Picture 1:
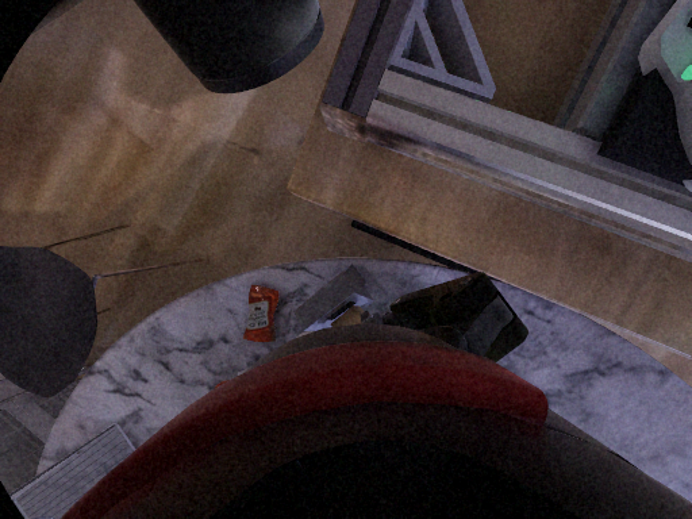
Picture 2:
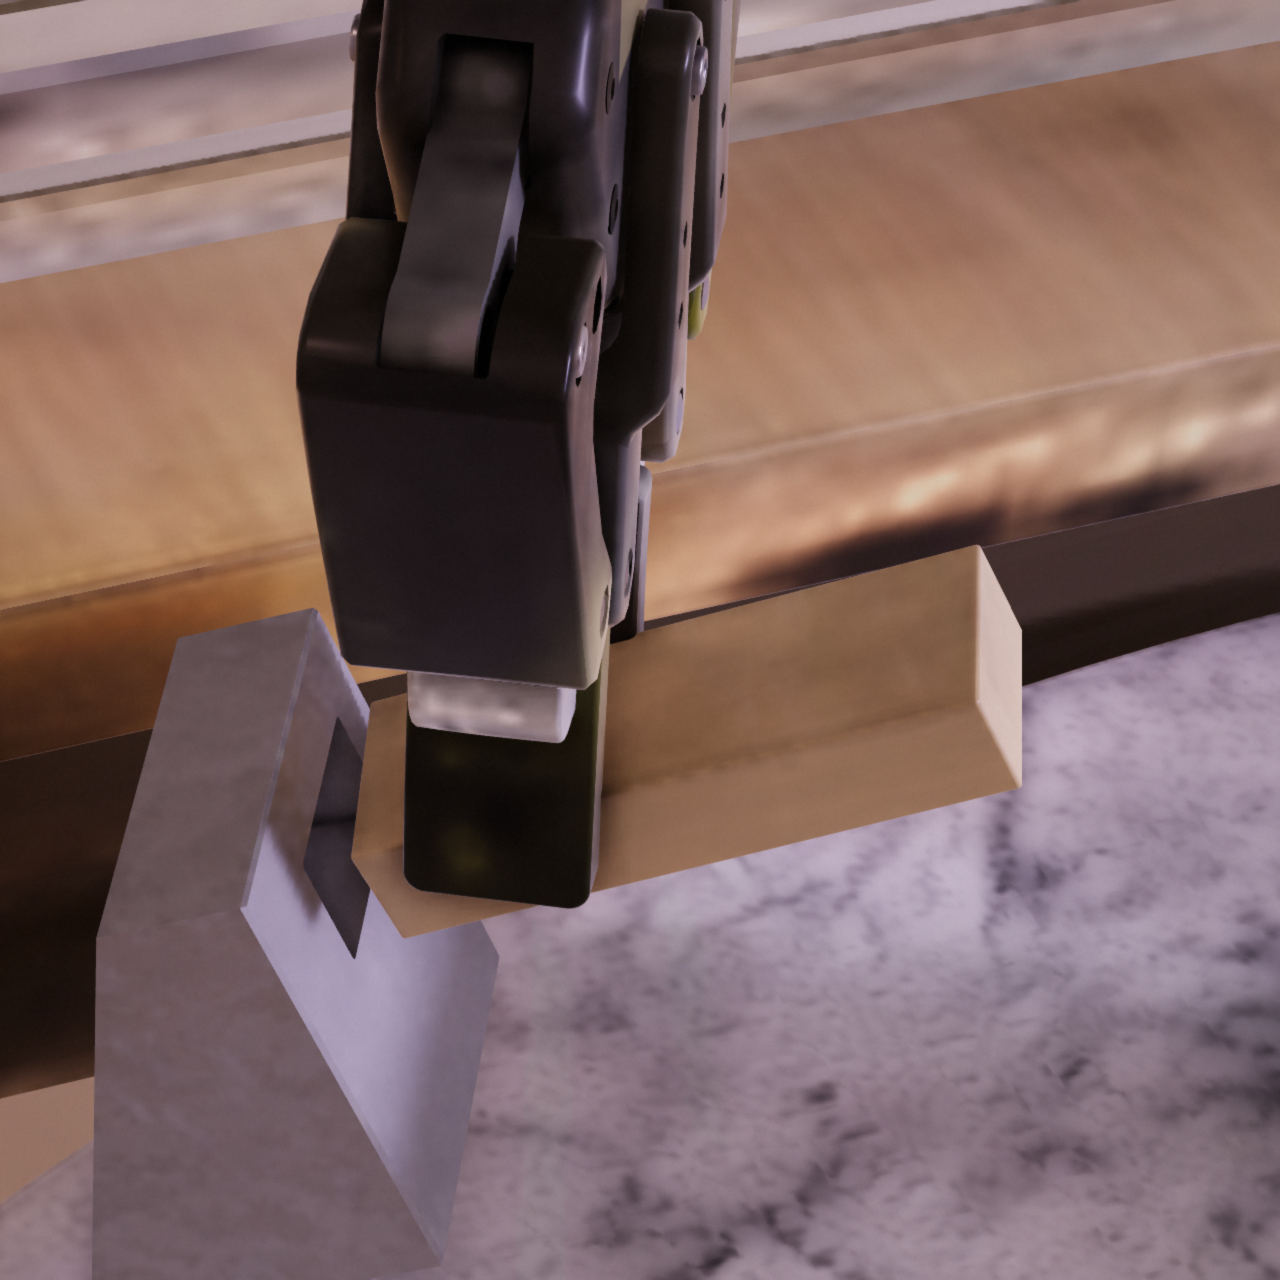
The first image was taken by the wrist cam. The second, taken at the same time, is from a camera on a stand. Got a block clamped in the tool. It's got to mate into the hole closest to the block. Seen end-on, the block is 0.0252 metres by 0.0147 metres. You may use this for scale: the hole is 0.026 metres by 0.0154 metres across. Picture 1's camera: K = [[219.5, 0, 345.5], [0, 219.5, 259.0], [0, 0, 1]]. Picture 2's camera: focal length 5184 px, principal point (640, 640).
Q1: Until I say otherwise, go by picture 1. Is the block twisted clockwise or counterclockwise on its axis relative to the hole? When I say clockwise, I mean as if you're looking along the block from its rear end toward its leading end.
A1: counterclockwise
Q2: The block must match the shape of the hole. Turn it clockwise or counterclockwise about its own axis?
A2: clockwise
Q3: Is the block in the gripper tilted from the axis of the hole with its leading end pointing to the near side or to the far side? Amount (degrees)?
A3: 2° to the far side
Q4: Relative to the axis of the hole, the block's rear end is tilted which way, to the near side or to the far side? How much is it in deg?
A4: 2° to the near side
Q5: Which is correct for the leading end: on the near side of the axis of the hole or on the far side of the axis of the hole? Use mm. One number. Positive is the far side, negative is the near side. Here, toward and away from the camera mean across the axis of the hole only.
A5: -0.4
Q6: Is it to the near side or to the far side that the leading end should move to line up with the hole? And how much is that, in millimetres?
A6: 0.4 mm to the far side
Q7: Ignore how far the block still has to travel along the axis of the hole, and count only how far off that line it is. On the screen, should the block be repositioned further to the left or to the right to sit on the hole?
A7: It should be repositioned further to the left.
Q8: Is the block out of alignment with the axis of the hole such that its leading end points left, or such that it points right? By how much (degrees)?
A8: 1° left
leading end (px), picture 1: (345, 314)
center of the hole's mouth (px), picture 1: (341, 311)
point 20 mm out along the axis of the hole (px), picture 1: (353, 332)
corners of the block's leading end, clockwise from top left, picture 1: (329, 324), (353, 304), (360, 305), (338, 323)
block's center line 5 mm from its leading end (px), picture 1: (348, 320)
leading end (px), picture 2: (385, 820)
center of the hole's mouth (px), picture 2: (346, 837)
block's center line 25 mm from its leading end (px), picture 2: (584, 769)
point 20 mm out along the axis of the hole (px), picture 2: (505, 803)
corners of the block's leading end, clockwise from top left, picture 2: (368, 700), (420, 783), (402, 941), (348, 858)
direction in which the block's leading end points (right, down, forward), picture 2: [-0.92, 0.24, 0.30]
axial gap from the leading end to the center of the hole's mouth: 4.7 mm
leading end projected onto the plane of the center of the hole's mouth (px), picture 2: (348, 828)
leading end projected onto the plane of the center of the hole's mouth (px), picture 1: (342, 309)
